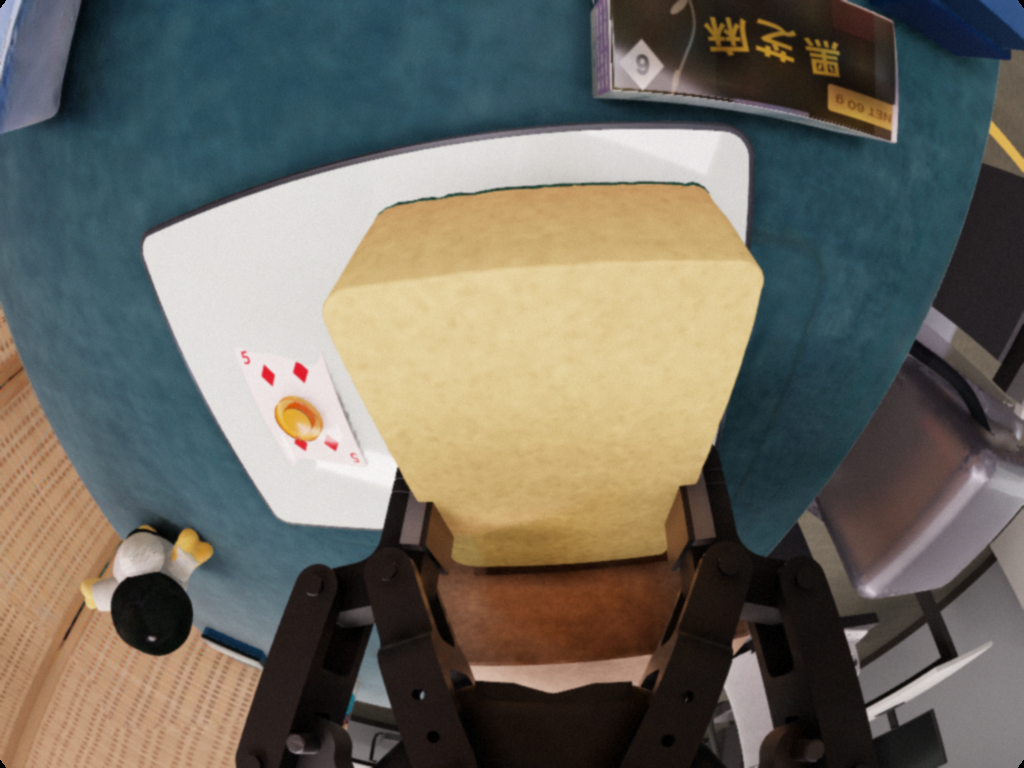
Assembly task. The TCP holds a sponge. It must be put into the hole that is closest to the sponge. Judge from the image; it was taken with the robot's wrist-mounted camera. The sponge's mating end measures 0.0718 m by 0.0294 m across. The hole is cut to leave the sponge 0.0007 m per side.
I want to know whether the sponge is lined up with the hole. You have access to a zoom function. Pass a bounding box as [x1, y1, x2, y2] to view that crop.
[190, 60, 820, 690]
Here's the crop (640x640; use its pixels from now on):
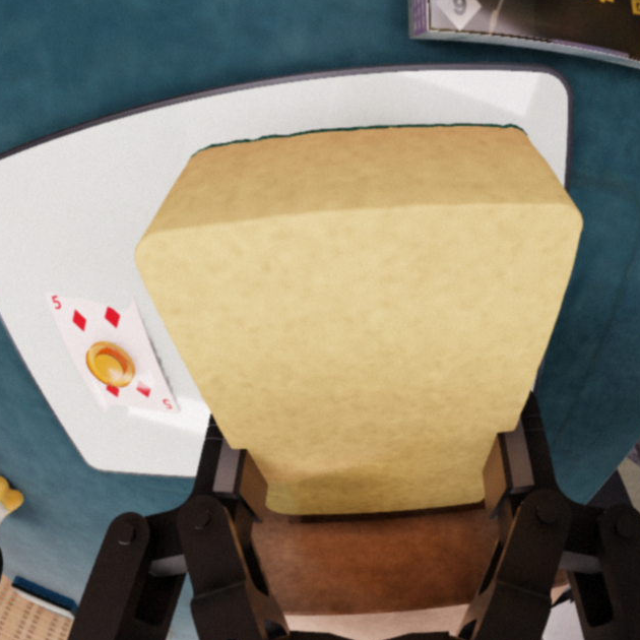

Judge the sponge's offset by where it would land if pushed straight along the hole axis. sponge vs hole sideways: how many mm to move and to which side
5.8 mm, right

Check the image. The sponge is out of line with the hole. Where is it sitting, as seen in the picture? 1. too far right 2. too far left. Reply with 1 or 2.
2

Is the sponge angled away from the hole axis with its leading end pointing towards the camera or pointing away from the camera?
Away

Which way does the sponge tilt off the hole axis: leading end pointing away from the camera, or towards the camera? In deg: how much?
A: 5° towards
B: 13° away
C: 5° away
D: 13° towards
B

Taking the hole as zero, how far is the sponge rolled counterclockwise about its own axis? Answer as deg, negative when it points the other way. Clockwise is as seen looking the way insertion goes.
-1
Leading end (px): [377, 473]
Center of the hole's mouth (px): [394, 481]
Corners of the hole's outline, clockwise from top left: [294, 454], [486, 438], [506, 505], [287, 523]
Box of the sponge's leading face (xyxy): [283, 432, 476, 515]
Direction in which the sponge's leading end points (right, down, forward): [0.12, 0.68, 0.73]
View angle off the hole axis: 36°
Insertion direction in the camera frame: [0.11, 0.82, 0.56]
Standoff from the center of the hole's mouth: 5.2 mm
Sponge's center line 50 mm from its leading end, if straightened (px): [371, 358]
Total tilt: 13°
